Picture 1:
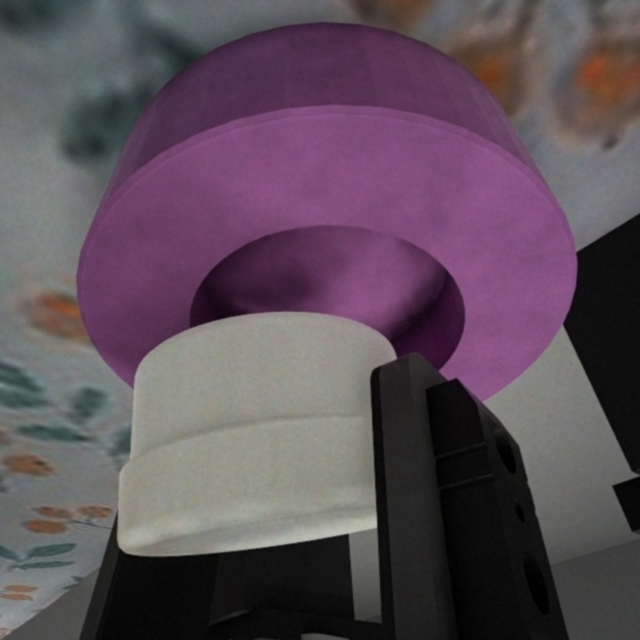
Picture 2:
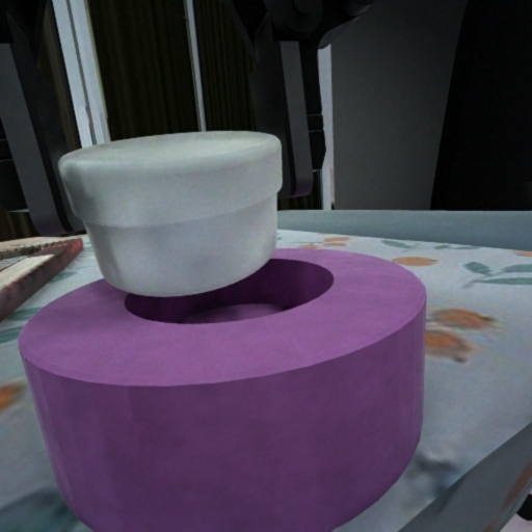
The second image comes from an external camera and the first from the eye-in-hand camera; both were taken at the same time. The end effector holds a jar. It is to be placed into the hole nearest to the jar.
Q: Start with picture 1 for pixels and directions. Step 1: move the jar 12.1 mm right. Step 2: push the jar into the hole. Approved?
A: No. Swing the jar's rear end 6.4 degrees left and 13.4 degrees to the near side, pivoting on its leading end. Then make that move, and guide it straight in.
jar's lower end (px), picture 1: (270, 371)
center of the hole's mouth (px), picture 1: (328, 337)
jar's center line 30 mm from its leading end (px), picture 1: (287, 533)
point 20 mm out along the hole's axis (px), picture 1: (333, 420)
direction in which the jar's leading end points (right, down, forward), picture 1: [-0.14, -0.88, 0.46]
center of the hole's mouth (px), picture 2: (231, 281)
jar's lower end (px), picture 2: (193, 250)
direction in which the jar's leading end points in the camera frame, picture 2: [0.06, 0.88, 0.47]
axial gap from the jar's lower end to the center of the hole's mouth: 9.1 mm
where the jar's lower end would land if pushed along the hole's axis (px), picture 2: (197, 279)
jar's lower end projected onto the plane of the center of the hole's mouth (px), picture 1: (271, 336)
